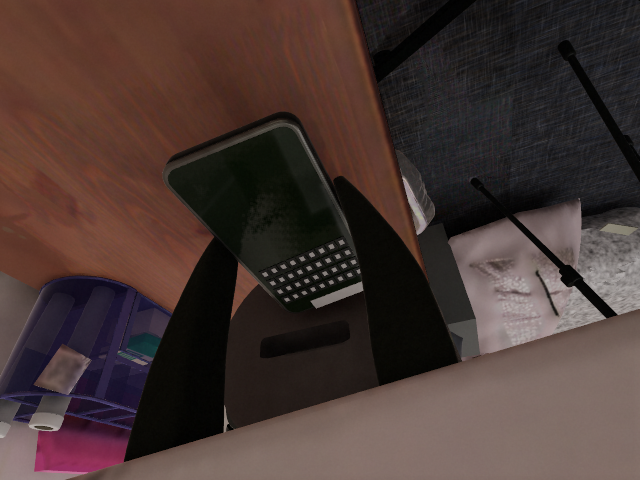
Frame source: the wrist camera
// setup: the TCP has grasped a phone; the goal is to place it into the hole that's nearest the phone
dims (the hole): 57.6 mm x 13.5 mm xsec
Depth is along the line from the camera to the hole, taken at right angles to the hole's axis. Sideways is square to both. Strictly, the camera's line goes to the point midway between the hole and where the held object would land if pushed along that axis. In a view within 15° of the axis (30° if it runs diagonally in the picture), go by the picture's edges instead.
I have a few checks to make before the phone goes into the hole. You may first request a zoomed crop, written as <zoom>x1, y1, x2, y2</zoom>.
<zoom>130, 140, 450, 460</zoom>
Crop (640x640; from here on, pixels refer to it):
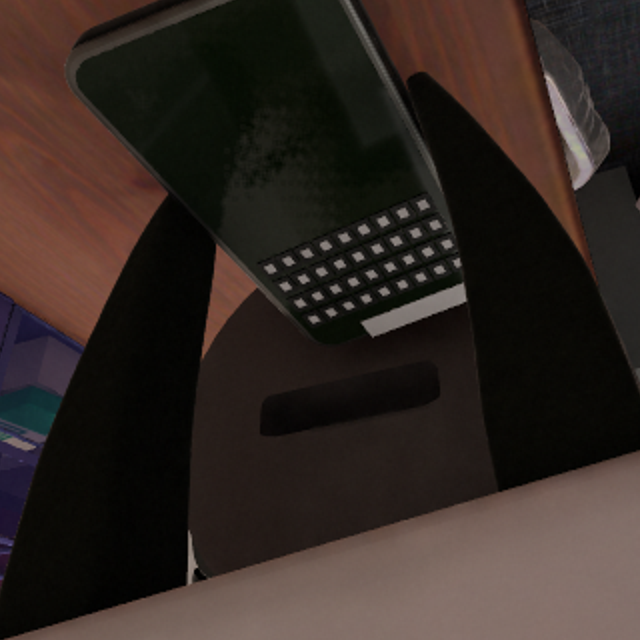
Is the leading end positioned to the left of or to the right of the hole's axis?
Right
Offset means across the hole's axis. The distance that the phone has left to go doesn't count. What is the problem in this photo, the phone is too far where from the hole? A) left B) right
B
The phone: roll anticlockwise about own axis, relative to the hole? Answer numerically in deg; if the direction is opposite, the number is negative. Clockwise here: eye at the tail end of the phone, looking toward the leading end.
+6
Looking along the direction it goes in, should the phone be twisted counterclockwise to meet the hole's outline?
No.
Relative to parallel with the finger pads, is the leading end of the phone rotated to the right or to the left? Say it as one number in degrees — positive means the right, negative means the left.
+1
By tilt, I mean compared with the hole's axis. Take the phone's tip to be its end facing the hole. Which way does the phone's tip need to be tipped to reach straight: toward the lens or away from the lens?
Away from the lens, by 11°.
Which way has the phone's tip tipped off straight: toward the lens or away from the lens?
Toward the lens, by 11°.
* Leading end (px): (410, 309)
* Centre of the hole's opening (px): (346, 399)
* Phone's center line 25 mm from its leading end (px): (367, 252)
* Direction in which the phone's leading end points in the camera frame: [0.46, 0.67, 0.58]
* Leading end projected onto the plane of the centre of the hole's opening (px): (431, 337)
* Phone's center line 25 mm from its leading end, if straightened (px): (375, 264)
